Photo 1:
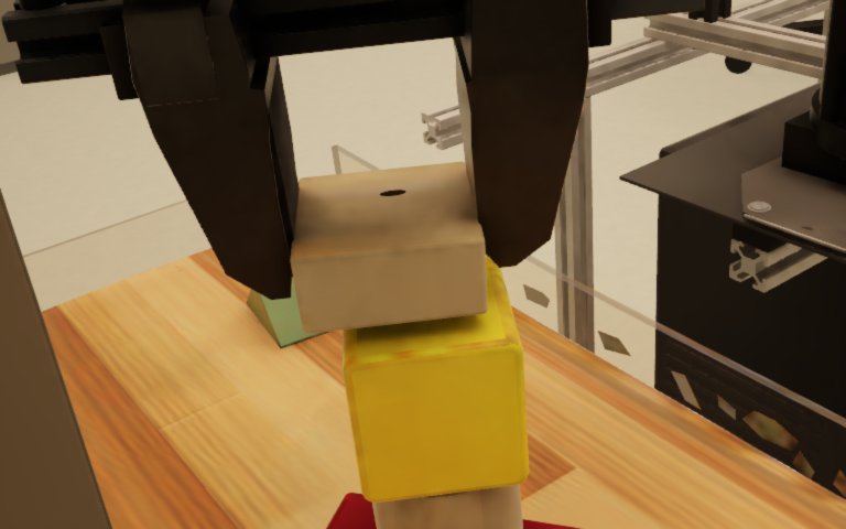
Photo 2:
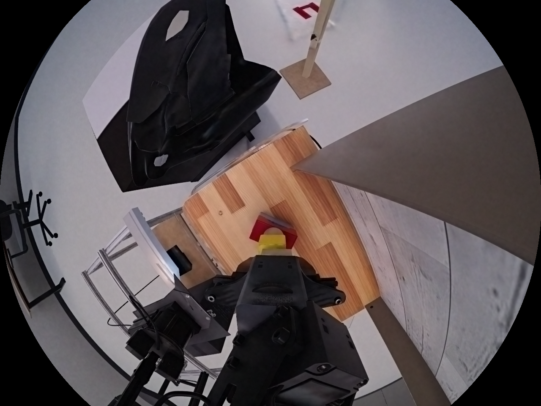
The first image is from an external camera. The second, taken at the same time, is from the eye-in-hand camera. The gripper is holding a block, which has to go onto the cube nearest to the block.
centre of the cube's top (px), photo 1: x=425, y=302
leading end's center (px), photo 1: x=392, y=279
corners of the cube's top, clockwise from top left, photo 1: x=344, y=269, x=497, y=253, x=519, y=340, x=342, y=359
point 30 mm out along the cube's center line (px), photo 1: x=407, y=137
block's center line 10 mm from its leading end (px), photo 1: x=386, y=227
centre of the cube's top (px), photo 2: x=271, y=257
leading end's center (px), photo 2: x=276, y=261
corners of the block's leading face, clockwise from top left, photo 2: x=262, y=248, x=291, y=248, x=290, y=273, x=262, y=273
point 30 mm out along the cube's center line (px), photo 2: x=270, y=271
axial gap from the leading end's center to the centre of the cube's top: 3.4 mm
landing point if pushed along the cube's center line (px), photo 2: x=276, y=260
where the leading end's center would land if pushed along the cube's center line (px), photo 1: x=395, y=296

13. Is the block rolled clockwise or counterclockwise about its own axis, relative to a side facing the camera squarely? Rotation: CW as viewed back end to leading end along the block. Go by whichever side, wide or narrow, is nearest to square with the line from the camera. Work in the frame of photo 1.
clockwise

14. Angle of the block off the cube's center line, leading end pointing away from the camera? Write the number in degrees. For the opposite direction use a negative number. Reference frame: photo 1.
0.8

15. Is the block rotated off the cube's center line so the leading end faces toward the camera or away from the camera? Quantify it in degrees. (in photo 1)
away, 0.8°

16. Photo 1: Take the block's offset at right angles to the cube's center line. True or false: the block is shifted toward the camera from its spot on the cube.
False

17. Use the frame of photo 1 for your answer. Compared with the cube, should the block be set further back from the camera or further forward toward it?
Further forward

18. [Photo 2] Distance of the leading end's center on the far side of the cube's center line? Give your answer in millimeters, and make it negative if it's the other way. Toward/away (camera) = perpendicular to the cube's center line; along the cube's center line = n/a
3.1

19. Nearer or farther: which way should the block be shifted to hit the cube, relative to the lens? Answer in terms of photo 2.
Nearer
